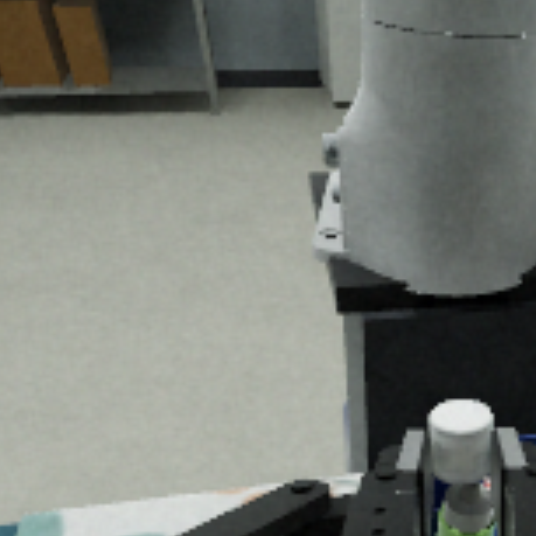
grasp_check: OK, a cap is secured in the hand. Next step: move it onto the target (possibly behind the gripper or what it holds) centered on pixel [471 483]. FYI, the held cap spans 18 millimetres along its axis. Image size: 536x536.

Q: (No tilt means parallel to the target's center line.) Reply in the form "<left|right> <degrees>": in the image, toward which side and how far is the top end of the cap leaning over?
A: left 6
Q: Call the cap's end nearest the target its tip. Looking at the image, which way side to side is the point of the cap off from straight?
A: Right
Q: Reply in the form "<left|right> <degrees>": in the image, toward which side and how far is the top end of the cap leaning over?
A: left 6
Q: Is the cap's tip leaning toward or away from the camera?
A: It's leaning toward the camera.
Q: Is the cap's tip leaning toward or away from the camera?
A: It's leaning toward the camera.
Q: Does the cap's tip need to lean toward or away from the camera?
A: It needs to lean away from the camera.
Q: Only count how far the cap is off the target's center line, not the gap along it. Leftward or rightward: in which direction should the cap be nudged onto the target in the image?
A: Rightward
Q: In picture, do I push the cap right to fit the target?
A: Yes
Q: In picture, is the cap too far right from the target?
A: No
